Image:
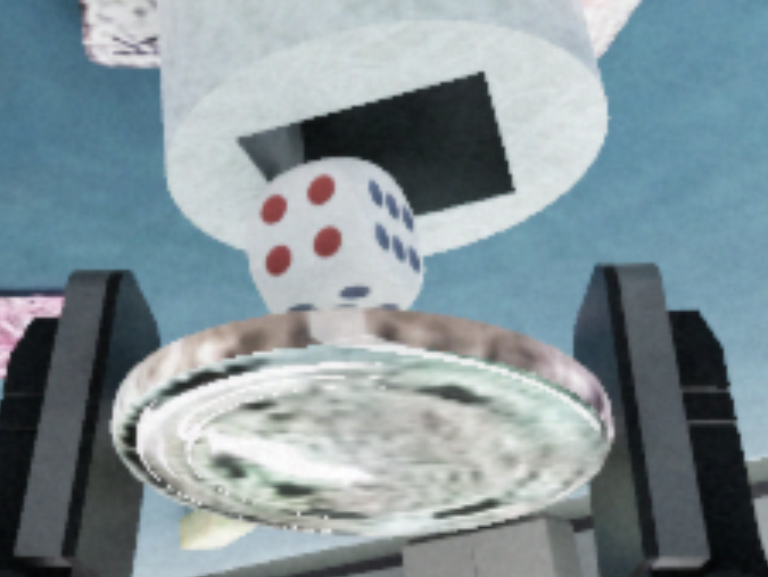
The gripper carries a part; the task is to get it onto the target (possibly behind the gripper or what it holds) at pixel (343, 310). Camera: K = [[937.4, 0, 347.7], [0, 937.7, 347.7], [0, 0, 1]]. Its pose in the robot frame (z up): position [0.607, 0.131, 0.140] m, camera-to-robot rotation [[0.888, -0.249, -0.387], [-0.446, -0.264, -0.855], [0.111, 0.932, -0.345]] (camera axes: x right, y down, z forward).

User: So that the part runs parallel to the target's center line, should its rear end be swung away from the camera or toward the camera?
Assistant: Away
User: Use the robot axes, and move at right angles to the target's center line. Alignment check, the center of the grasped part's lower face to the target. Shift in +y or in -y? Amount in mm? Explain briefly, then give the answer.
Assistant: Move right ≈ -0.3 mm, along [0.91, -0.41, 0.00]
Move away from the camera ≈ -2.6 mm, along [-0.41, -0.91, 0.00]
y: -0.3 × -0.41 + -2.6 × -0.91 = 2.5 mm
So: +y, 2.5 mm
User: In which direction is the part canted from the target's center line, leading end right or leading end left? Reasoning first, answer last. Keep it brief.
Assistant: Leading end at (361, 433)
10 mm back along its center line: (360, 511)
If it were straight, that would be at (371, 514)
The difference has a component of 10.1 px left
At about 8.39 px/mm, that's 10.1 / 8.39 = 1.2 mm
Its rear end leans asin(1.2 / 10) = 7° that way, so its leading end points right
So: Right
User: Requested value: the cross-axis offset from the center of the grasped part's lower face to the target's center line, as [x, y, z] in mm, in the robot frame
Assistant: [0.8, 2.5, 0.0]
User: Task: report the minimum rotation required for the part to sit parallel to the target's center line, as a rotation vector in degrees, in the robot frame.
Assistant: [11, 3, 0]
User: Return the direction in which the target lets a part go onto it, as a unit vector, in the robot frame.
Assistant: [0.00, 0.00, -1.00]
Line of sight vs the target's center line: 67°
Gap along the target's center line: 15.6 mm
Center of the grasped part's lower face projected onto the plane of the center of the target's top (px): (347, 317)
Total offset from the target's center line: 2.6 mm
